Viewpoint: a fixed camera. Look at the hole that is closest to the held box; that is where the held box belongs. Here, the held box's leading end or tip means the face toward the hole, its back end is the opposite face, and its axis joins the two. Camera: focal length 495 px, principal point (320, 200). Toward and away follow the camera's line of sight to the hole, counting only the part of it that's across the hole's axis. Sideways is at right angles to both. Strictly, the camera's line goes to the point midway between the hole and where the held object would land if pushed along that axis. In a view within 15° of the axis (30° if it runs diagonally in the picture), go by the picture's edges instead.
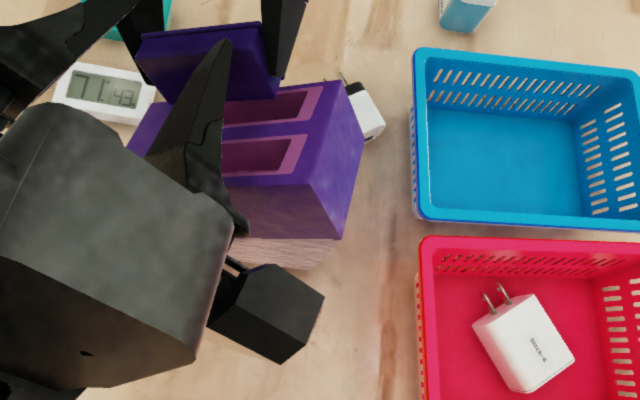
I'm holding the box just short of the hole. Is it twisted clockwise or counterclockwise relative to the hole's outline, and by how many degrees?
Counterclockwise, 2 degrees.

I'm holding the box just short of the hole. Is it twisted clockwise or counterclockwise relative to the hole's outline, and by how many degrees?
Counterclockwise, 2 degrees.

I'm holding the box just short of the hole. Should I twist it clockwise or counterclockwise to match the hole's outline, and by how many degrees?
Clockwise, 2 degrees.

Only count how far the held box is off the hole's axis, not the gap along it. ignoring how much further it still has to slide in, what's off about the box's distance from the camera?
it's too far

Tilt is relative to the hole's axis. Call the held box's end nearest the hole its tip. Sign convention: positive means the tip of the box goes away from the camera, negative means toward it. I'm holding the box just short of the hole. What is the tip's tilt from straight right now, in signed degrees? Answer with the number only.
9

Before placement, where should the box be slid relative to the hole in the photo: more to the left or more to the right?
It should be slid more to the right.

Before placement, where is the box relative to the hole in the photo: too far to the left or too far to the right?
It's too far to the left.

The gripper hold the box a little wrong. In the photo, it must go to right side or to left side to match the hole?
Right side
